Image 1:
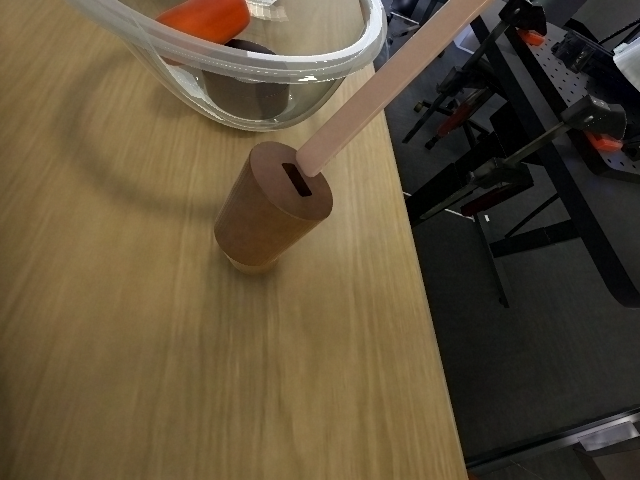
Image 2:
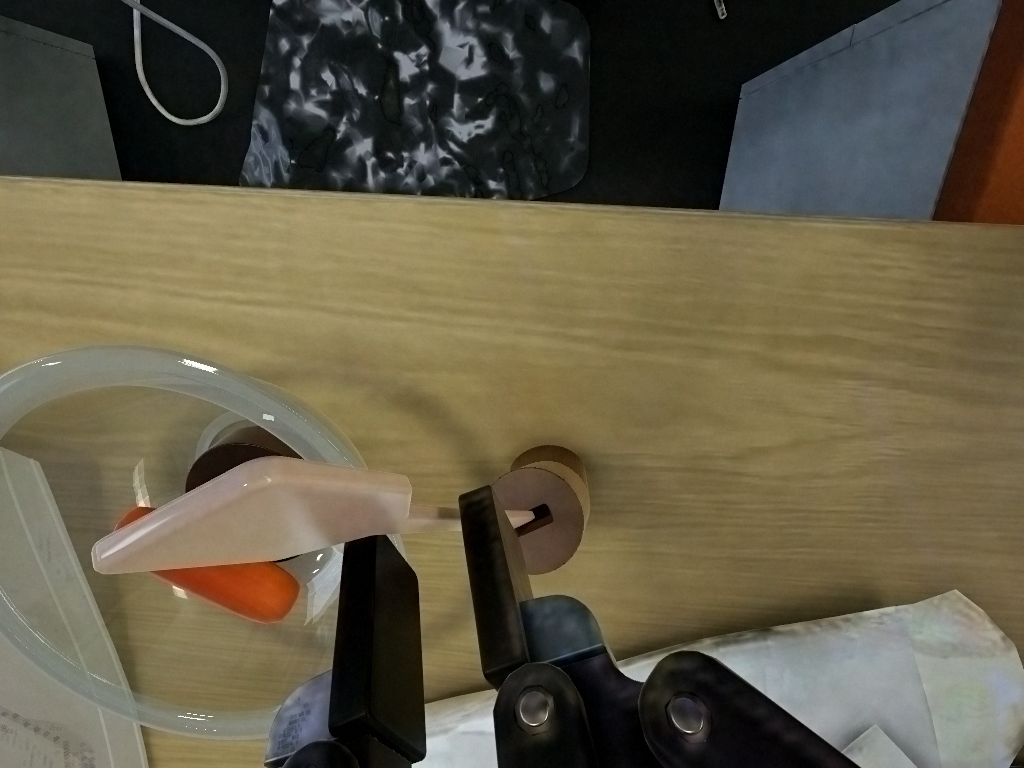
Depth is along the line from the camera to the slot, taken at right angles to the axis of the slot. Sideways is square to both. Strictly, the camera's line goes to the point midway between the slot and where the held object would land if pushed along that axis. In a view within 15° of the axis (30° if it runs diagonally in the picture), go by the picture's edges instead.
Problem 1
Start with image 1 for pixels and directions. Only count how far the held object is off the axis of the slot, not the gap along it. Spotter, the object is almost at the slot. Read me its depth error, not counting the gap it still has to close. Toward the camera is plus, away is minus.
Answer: -2.6 mm
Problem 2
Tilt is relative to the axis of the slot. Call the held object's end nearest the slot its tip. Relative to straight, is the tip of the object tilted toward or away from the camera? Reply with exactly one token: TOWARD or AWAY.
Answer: TOWARD
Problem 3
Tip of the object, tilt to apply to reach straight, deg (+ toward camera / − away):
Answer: -8°
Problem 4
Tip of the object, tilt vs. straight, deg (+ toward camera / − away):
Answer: 8°
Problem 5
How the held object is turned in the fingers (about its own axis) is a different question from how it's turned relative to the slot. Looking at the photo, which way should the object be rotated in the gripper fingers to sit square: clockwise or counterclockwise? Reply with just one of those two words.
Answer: clockwise
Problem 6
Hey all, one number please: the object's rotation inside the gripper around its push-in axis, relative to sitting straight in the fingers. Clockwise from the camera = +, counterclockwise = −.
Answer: -5°
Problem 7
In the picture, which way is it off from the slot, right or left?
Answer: left
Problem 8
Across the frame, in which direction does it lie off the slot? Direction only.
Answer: left
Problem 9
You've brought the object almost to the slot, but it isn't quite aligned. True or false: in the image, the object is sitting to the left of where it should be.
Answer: True
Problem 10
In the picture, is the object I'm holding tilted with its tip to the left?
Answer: Yes
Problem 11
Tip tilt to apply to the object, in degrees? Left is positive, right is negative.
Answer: -6°
